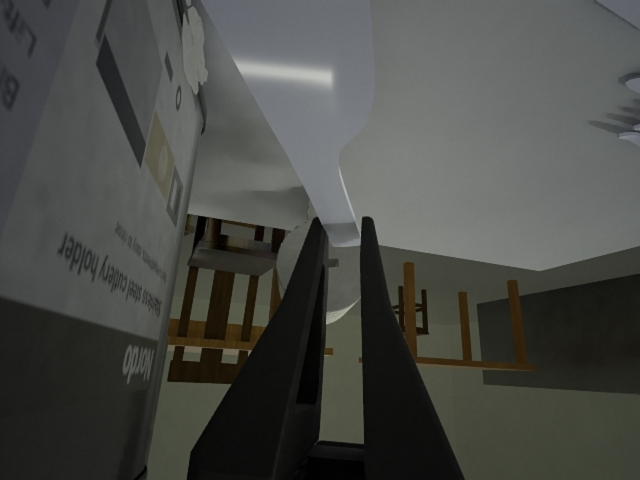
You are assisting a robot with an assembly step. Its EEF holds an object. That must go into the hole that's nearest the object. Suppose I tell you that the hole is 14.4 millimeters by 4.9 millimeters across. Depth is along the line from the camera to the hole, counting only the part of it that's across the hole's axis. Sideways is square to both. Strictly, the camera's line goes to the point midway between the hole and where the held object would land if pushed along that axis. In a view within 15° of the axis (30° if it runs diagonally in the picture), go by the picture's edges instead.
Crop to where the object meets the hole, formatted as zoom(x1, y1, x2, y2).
zoom(290, 180, 420, 310)
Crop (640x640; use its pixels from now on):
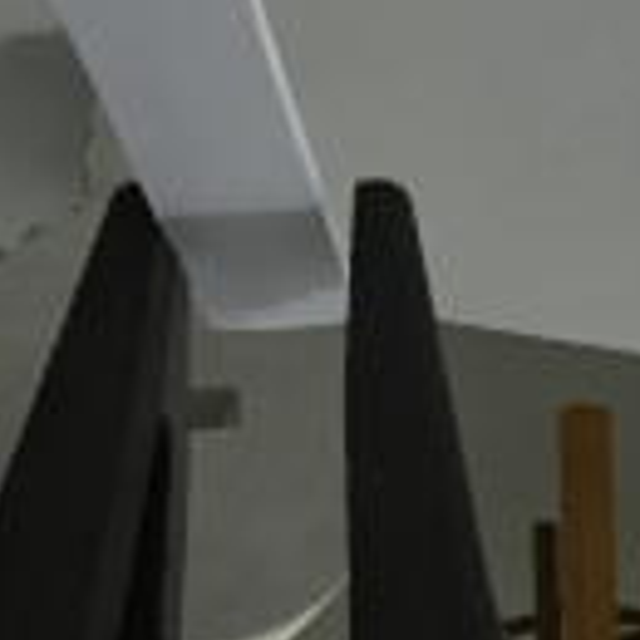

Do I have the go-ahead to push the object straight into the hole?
No. Swing the object's rear end 9° to the right and 9° away from the viewer, pivoting on its leading end. Move the object 6 mm to the left and 1 mm away from the viewer. Then guide it straight in.

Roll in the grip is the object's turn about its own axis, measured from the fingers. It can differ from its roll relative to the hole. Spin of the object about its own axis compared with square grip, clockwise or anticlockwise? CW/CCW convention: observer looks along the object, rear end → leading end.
anticlockwise
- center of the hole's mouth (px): [173, 410]
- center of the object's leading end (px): [284, 318]
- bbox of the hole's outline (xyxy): [104, 385, 241, 433]
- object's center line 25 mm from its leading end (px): [262, 239]
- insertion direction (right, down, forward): [-0.08, 0.32, 0.94]
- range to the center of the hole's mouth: 19.7 cm
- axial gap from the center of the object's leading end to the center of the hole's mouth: 41 mm
